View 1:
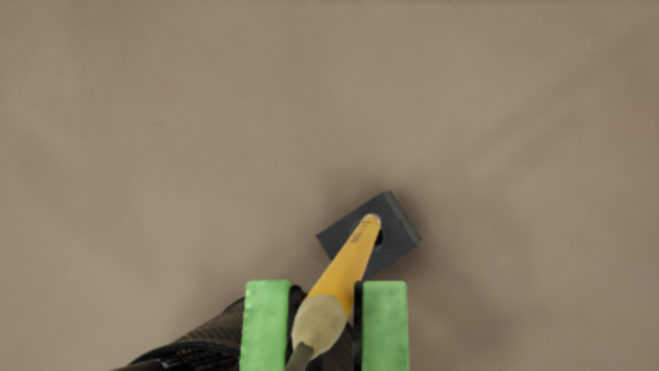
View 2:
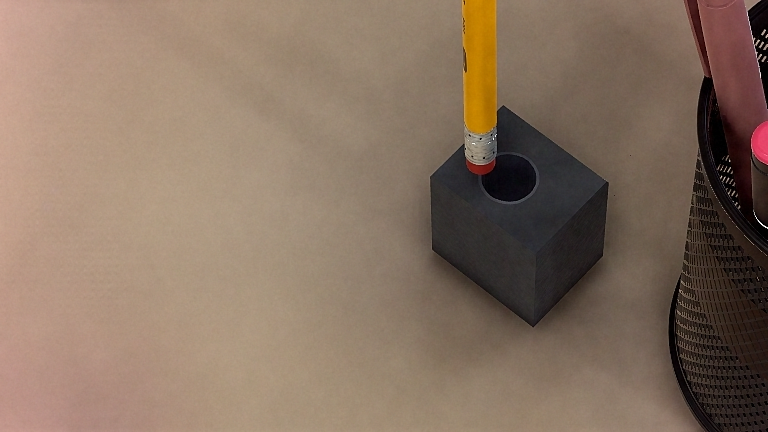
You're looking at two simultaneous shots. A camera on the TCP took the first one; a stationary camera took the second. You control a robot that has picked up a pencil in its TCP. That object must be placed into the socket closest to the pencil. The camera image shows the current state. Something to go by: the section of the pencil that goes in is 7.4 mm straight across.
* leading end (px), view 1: (372, 221)
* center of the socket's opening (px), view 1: (367, 235)
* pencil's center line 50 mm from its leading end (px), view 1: (364, 235)
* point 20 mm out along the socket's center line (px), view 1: (359, 241)
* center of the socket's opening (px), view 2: (508, 177)
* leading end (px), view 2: (480, 164)
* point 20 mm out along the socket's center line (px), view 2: (509, 132)
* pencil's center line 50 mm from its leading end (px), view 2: (479, 29)
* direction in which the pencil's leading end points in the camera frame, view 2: [0.04, 0.57, 0.82]
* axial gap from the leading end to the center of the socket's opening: 4.7 mm
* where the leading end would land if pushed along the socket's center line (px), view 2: (480, 174)
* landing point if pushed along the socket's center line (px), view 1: (373, 220)
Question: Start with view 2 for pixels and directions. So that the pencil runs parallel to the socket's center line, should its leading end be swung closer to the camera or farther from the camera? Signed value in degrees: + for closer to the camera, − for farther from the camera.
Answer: -5
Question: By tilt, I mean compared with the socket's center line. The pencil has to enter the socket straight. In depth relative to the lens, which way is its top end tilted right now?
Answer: Away from the lens
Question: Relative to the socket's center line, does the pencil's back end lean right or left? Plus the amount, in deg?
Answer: left, 1 degree
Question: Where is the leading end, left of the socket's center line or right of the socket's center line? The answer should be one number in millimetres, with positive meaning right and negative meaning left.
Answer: -6.5
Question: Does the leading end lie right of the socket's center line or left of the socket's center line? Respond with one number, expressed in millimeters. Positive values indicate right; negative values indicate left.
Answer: -6.5
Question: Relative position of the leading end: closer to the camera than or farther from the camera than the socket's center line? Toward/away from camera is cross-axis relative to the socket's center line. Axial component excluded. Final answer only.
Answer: farther
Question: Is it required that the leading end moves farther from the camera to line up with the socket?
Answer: no
